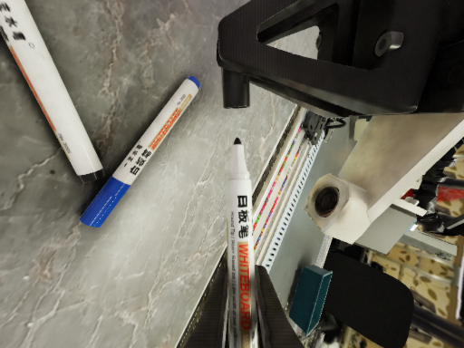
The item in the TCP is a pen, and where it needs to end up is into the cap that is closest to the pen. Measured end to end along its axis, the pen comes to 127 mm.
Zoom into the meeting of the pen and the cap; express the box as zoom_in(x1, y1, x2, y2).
zoom_in(170, 100, 280, 210)
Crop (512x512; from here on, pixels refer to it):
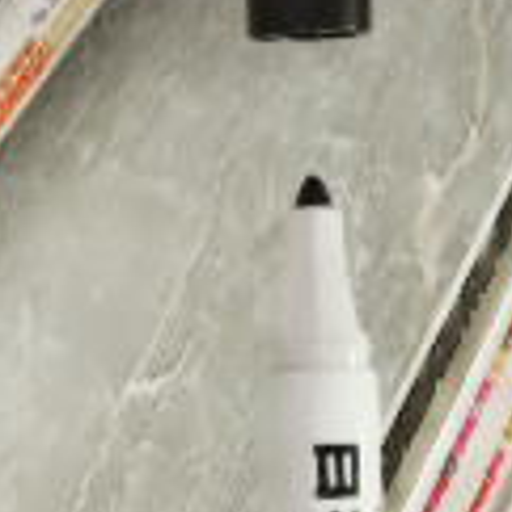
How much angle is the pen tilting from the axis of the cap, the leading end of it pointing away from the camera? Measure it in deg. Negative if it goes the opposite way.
+23
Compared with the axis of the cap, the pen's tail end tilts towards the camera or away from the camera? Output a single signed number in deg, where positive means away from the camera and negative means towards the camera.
-23
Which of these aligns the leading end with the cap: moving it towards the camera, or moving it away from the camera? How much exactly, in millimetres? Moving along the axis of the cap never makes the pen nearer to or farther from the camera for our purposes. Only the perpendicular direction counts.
Unclear from this view: probably between 6 mm towards and 23 mm away. A closer look or another angle would help.
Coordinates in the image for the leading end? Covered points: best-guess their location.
(312, 173)
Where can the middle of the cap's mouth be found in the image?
(308, 36)
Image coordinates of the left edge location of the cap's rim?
(254, 39)
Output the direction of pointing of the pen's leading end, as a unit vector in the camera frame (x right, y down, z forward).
[-0.02, -1.00, 0.08]
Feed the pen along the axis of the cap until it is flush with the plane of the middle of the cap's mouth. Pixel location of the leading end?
(307, 36)
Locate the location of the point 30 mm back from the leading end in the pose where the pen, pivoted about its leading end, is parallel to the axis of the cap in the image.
(320, 407)
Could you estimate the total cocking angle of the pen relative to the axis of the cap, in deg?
23°
